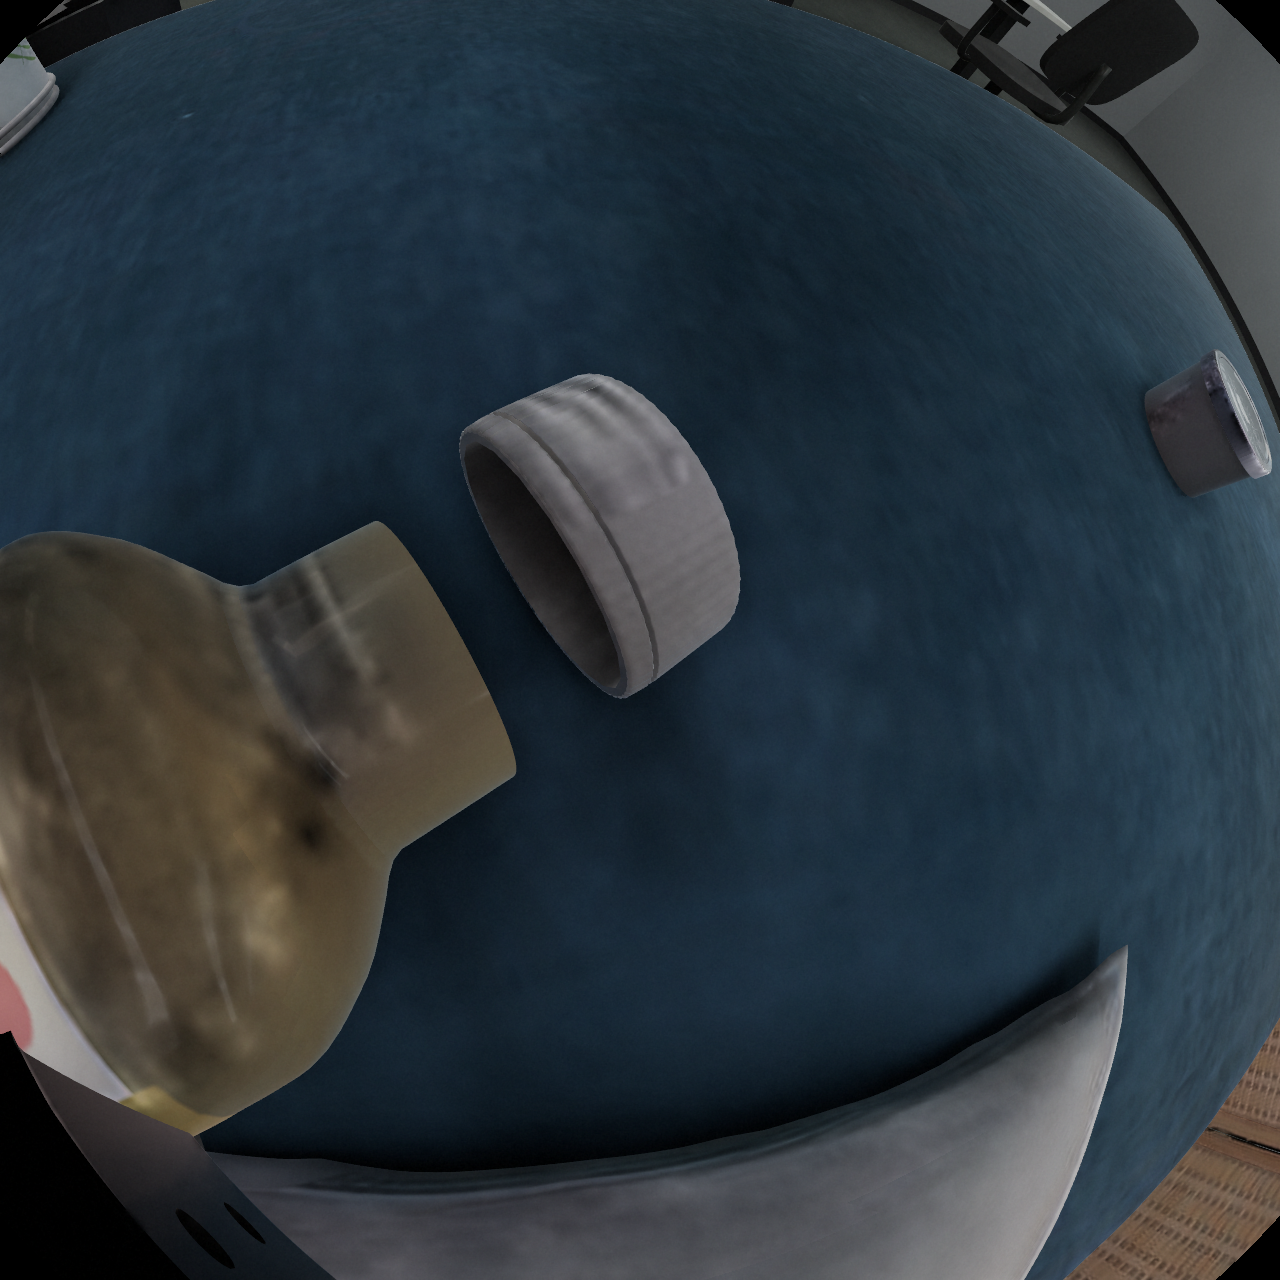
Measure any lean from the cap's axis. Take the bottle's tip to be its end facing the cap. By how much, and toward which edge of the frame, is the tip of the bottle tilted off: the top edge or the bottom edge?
4° toward the bottom edge
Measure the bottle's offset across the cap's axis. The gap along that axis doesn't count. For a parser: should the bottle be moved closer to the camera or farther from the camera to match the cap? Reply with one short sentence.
It should be moved farther from the camera.
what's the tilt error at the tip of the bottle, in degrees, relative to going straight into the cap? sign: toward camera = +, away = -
-10°
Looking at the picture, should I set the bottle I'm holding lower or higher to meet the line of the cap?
higher
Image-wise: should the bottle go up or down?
Up
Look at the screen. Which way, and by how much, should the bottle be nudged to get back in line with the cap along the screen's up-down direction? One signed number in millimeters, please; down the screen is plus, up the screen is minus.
-2 mm
